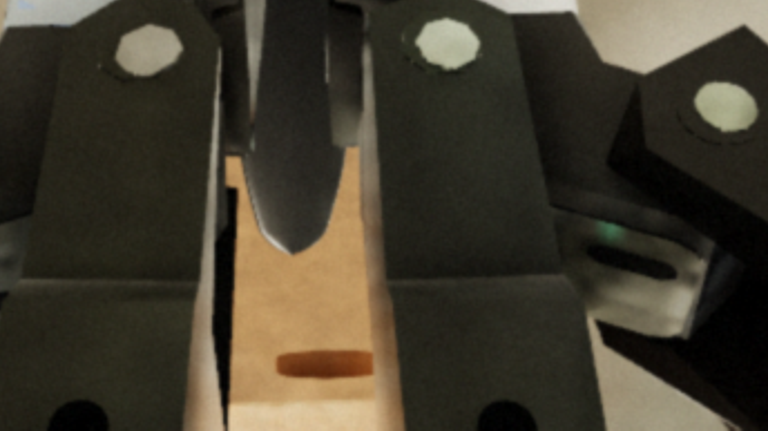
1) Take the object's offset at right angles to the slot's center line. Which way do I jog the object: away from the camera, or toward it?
away
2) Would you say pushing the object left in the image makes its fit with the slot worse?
Yes
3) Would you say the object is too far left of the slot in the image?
Yes
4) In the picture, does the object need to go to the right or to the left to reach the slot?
It needs to go to the right.
